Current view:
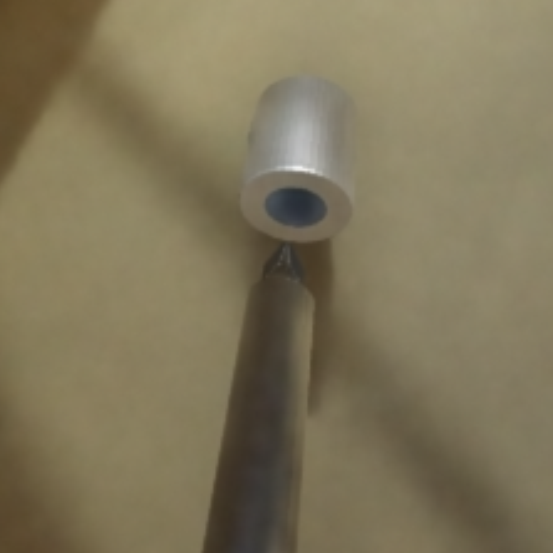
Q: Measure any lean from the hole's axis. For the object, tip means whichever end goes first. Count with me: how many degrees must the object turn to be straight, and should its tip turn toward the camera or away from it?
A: 10.8 degrees, toward the camera.

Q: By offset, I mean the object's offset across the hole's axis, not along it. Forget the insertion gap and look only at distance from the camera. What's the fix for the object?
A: Move it away from the camera.

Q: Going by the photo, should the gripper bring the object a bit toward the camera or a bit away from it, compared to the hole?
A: A bit away from the camera, 1.6 mm.

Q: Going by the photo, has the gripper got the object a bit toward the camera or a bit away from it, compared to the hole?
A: A bit toward the camera, 1.6 mm.
